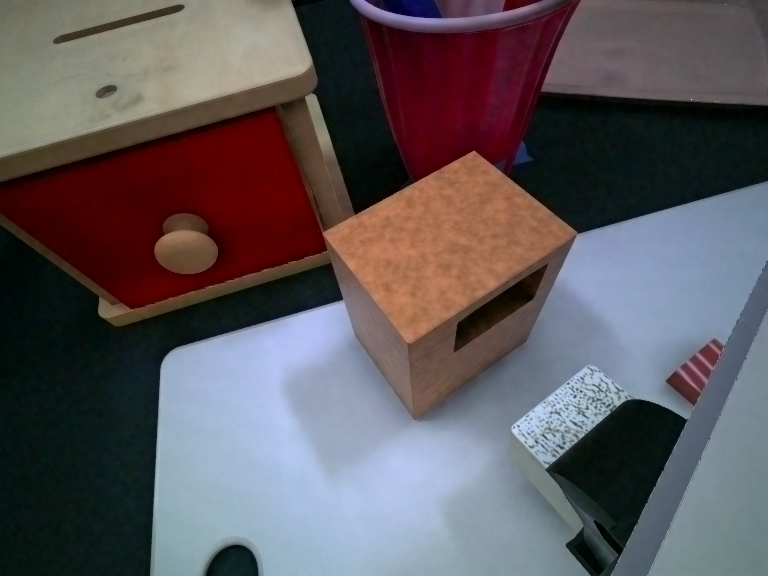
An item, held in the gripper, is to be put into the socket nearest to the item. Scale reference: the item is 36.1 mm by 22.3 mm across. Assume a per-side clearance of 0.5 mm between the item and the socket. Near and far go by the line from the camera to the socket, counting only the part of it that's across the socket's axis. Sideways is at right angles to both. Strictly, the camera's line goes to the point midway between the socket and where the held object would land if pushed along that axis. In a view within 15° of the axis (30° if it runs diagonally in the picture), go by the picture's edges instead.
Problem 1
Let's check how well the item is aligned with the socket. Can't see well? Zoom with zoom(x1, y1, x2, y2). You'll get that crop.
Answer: zoom(350, 170, 660, 480)
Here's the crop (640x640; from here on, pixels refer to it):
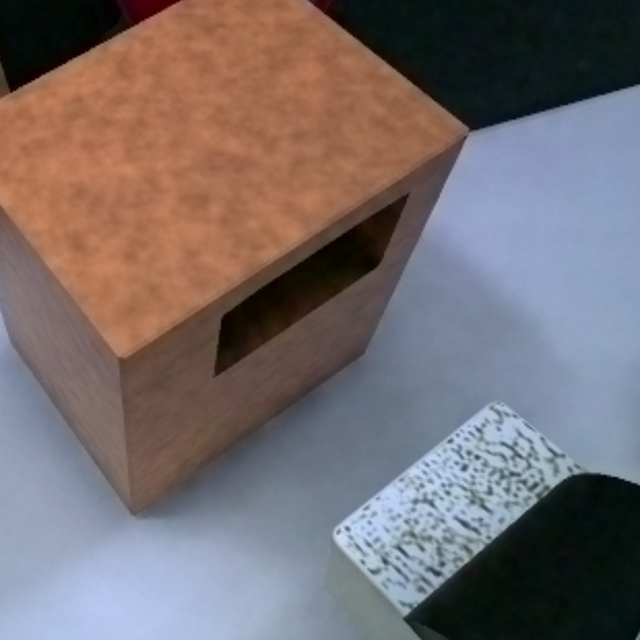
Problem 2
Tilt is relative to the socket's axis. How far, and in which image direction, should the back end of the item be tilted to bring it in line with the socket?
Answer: 5° to the left
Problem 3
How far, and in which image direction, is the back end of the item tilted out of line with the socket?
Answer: 5° to the right
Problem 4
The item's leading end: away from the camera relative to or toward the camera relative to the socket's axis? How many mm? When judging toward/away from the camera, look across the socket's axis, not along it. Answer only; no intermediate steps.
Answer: away, 17 mm
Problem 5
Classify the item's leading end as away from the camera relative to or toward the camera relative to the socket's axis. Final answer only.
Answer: away
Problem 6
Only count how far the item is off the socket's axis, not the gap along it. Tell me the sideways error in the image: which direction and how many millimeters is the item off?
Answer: Left, 11 mm
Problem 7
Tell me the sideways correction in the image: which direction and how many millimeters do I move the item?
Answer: Right, 11 mm
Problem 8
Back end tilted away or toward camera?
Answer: toward
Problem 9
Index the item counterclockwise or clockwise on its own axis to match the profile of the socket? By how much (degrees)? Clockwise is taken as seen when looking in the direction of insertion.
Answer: counterclockwise, 1°
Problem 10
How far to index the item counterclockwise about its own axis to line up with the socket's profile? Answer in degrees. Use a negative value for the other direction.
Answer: +1
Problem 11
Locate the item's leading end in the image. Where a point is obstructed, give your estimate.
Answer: (405, 491)
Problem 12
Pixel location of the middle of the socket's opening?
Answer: (308, 287)
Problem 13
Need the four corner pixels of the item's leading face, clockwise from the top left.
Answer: (326, 531), (496, 395), (470, 457), (318, 582)
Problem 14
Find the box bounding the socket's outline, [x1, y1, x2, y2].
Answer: [213, 188, 412, 379]
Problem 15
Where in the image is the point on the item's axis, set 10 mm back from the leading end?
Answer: (456, 540)
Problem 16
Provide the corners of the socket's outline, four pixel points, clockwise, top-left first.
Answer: (222, 313), (412, 188), (379, 265), (213, 379)
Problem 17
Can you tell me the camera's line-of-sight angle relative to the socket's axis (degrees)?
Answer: 73°
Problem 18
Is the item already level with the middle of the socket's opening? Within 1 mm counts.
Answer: no
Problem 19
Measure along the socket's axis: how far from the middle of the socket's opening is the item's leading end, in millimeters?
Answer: 31 mm
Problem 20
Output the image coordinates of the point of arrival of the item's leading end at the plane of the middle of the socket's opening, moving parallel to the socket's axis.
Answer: (278, 350)
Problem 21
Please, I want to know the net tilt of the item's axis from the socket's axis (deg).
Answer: 9°
